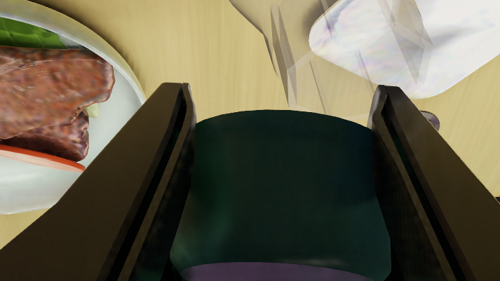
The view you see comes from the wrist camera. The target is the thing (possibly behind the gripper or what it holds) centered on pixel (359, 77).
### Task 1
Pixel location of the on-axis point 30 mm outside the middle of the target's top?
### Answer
[422, 251]

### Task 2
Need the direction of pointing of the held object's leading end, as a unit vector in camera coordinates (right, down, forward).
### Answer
[0.06, -0.88, 0.47]

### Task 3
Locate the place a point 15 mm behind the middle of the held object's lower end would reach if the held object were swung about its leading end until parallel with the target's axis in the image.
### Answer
[305, 246]

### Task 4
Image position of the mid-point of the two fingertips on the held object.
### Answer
[284, 125]

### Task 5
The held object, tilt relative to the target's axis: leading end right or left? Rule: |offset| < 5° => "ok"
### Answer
right

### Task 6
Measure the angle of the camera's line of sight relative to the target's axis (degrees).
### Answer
53°

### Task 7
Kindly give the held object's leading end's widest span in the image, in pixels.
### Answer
213 px

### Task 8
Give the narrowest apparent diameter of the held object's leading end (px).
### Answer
77 px

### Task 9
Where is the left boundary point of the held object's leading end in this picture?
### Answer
[184, 155]

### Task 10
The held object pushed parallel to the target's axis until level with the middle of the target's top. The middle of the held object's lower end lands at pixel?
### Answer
[272, 101]

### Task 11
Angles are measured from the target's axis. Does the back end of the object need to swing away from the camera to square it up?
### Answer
No

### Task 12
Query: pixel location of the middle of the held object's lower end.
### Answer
[284, 154]

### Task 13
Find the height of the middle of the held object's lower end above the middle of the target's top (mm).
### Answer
10 mm
